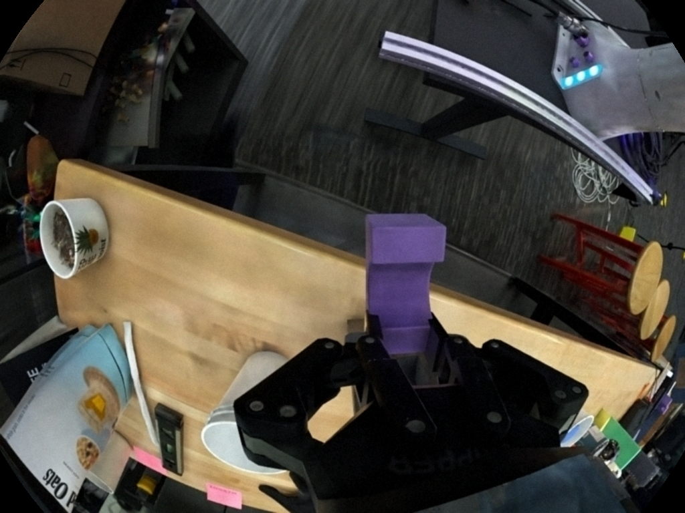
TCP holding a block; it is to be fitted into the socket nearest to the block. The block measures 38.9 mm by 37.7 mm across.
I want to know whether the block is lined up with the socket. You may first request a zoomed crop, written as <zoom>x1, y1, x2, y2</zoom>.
<zoom>250, 100, 540, 390</zoom>
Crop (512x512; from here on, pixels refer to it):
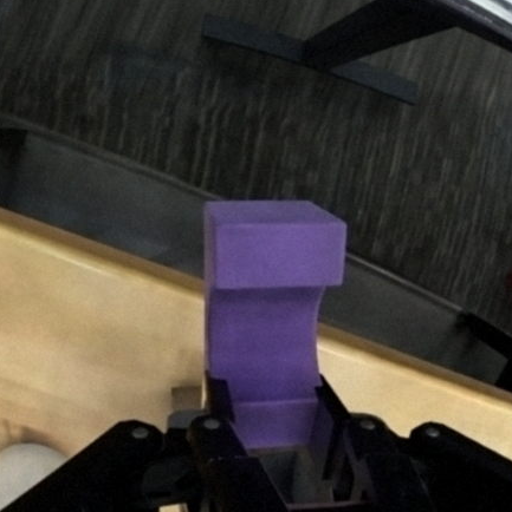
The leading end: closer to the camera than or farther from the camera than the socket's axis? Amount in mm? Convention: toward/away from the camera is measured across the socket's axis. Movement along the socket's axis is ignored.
Farther, 4.3 mm
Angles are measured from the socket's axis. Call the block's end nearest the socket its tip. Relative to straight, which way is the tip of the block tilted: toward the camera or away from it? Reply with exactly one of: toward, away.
away
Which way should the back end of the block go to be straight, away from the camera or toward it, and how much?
Away from the camera, 2 degrees.
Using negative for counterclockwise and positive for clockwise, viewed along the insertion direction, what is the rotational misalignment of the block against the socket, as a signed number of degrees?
+2°
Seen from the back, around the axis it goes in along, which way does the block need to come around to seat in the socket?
Counterclockwise
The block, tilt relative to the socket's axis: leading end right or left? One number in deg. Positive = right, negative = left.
-1
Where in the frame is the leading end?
(258, 416)
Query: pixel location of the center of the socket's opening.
(261, 485)
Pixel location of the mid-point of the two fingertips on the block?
(260, 395)
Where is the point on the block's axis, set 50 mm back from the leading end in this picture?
(266, 287)
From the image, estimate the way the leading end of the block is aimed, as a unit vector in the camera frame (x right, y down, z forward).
[0.03, 0.95, 0.31]
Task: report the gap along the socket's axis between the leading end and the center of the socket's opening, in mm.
30.1 mm
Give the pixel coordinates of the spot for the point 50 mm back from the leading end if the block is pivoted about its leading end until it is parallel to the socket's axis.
(263, 285)
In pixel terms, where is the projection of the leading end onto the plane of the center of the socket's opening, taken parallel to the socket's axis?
(254, 478)
